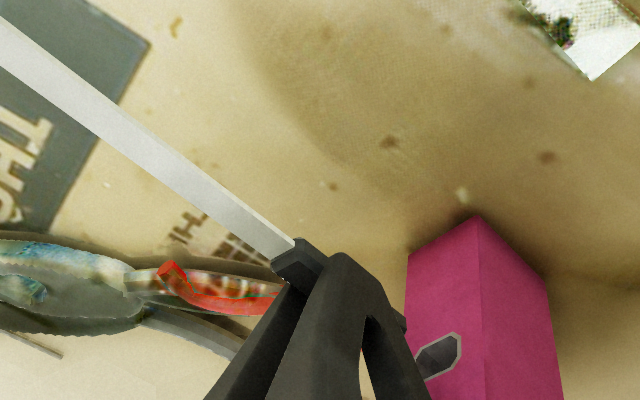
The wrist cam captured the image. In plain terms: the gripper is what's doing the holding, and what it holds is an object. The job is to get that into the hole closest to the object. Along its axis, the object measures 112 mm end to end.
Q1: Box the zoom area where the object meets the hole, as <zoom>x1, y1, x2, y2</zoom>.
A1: <zoom>350, 280, 470, 400</zoom>
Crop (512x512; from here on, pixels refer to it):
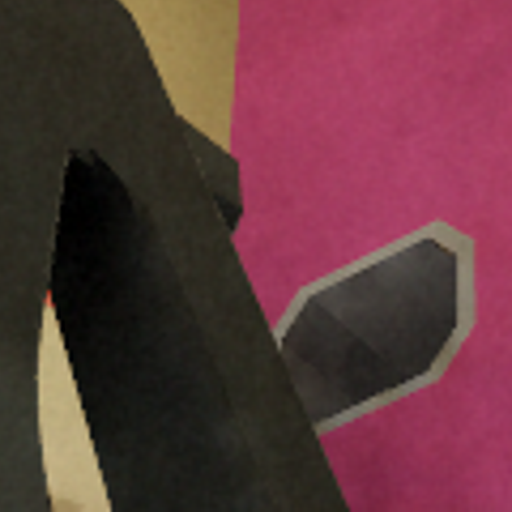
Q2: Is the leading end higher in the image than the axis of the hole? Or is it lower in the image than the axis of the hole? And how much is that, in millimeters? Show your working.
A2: Leading end at [186, 228], hole at [366, 332]
Gap along the axis ≈ 13.3 mm
Pushed straight in, it lands at [344, 363]
Its miss has a component of 38.2 px down in the image
Scale that way ≈ 18.02 px/mm
Offset = 38.2 / 18.02 = 2.1 mm
So: lower, 2.1 mm
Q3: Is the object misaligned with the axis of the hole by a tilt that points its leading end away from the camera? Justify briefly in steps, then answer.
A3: If it were straight, the object would be seen about 58° from end-on
It's seen about 46° from end-on
Its tail end leans 58 - 46 = 12° toward the camera, so its leading end points away from the camera
So: yes
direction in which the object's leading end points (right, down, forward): [0.65, 0.54, 0.54]
